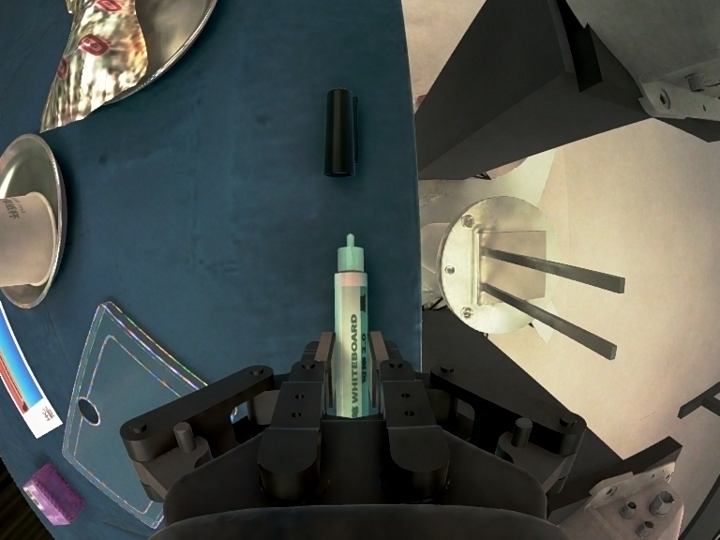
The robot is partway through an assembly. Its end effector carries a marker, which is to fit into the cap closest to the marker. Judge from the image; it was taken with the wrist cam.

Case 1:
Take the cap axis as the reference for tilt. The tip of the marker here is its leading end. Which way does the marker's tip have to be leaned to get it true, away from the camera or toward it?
Toward

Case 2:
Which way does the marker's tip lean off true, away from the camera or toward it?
Away

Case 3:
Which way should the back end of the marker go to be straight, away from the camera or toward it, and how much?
Away from the camera, 15 degrees.

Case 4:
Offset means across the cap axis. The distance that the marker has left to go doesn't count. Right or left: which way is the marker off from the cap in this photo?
It's off to the right.

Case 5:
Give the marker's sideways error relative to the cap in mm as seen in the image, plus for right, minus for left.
+5 mm
